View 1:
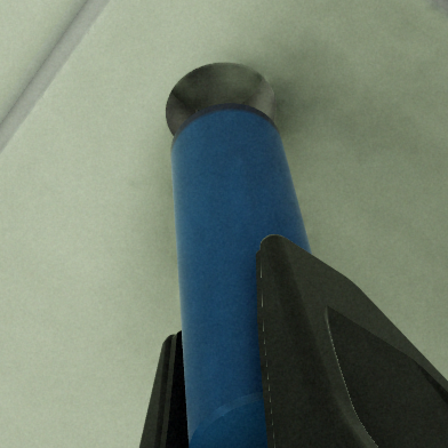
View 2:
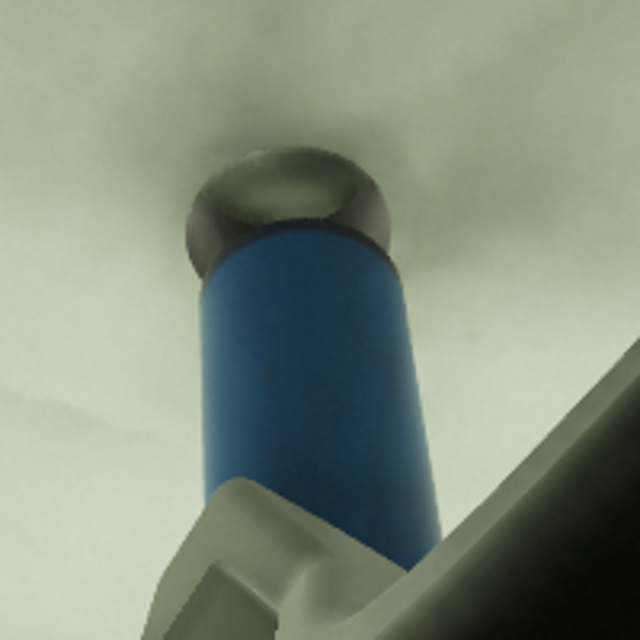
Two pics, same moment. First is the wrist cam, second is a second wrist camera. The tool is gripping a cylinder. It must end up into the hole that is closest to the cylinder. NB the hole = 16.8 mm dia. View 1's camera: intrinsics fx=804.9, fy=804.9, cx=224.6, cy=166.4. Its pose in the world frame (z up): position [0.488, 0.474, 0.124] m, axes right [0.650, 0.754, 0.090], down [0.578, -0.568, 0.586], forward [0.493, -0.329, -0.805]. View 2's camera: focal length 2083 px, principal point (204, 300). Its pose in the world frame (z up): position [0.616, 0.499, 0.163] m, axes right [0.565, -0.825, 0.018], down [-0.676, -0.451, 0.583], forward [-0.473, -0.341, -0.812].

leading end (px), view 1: (226, 149)
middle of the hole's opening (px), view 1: (221, 112)
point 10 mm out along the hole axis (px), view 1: (227, 149)
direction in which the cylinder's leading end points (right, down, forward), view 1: [-0.10, -0.58, 0.81]
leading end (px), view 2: (301, 300)
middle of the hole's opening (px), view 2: (288, 235)
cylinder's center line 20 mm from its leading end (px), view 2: (314, 463)
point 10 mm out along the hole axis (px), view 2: (294, 306)
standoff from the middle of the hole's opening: 9.3 mm
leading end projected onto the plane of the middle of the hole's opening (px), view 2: (294, 234)
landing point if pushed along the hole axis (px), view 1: (220, 114)
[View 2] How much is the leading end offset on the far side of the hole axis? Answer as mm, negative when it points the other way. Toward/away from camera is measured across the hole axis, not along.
0.0
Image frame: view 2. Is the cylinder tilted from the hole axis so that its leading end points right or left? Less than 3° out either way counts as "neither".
neither
